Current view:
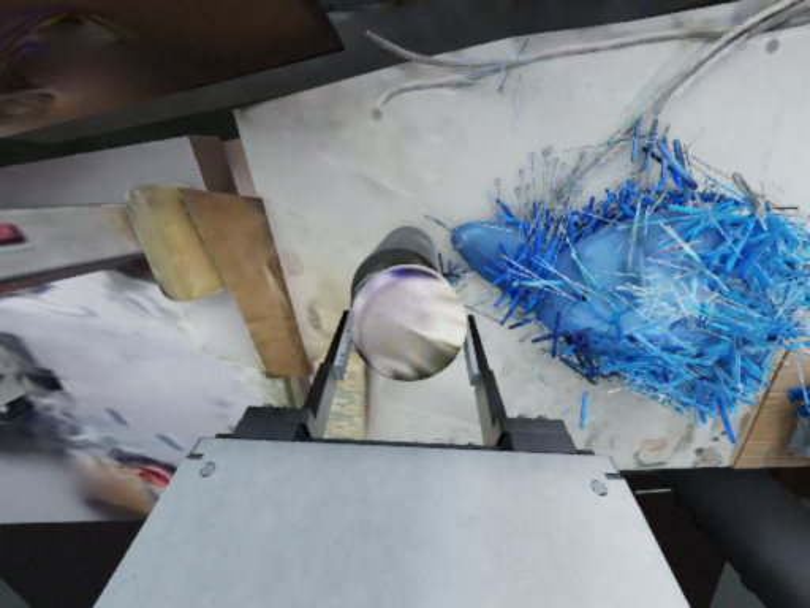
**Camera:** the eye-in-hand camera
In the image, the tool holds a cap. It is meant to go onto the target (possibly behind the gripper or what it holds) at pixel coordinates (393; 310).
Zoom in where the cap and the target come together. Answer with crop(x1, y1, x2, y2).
crop(330, 240, 520, 430)
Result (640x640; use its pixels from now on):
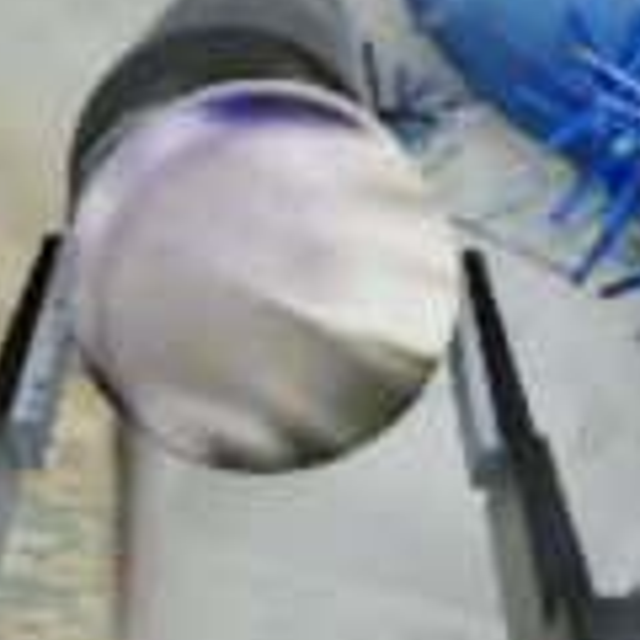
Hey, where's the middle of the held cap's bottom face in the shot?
(263, 254)
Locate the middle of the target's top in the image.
(210, 236)
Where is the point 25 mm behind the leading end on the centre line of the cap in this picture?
(258, 292)
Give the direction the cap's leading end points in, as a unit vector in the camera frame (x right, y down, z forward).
[0.05, -0.22, 0.97]
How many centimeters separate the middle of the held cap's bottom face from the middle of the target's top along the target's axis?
Can't tell exactly at this size: probably 0.00 to 1.00 cm. A closer look would settle it.
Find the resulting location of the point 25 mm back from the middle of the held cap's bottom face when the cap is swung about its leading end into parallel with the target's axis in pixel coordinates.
(256, 311)
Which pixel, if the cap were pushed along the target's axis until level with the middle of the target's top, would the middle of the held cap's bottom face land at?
(265, 243)
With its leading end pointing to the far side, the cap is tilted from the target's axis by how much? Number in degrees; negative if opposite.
8.1
